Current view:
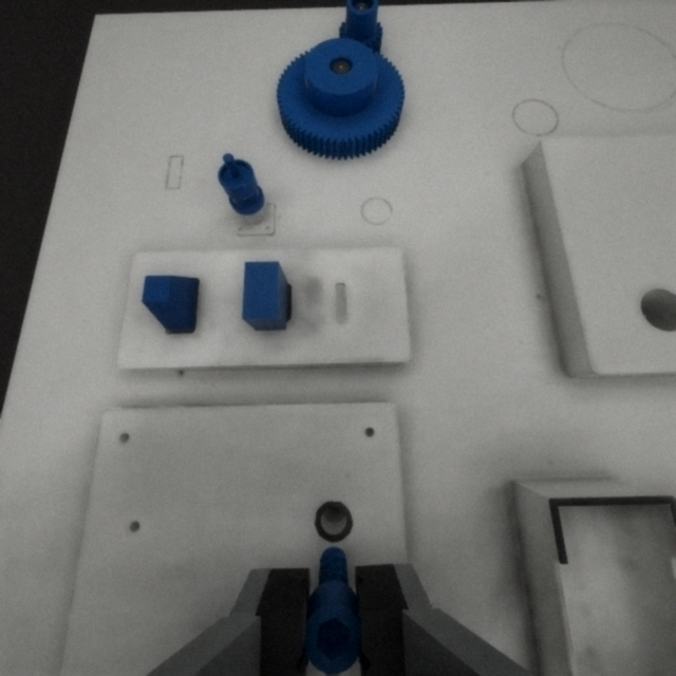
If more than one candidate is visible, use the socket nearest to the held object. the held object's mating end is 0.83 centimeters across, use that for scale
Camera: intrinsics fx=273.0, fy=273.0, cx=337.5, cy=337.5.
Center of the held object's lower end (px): (333,560)
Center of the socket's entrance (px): (333,521)
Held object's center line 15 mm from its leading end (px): (333,594)
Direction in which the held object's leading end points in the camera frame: [-0.01, 0.21, 0.98]
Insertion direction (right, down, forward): [0.01, 0.22, 0.98]
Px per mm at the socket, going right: 2.9
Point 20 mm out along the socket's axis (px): (331,553)
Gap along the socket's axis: 0.0064 m
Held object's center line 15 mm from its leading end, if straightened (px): (331,593)
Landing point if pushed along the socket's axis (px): (333,549)
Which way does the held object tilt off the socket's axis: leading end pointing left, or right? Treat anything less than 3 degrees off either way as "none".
none
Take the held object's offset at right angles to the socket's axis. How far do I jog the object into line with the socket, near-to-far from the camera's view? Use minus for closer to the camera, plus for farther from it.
-8.5 mm
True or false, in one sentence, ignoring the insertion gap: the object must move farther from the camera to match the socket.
False, it must not move farther from the camera.
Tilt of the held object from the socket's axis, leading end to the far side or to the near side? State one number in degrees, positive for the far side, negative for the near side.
-0.3
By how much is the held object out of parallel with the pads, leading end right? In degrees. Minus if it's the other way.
0.1
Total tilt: 1.3 degrees
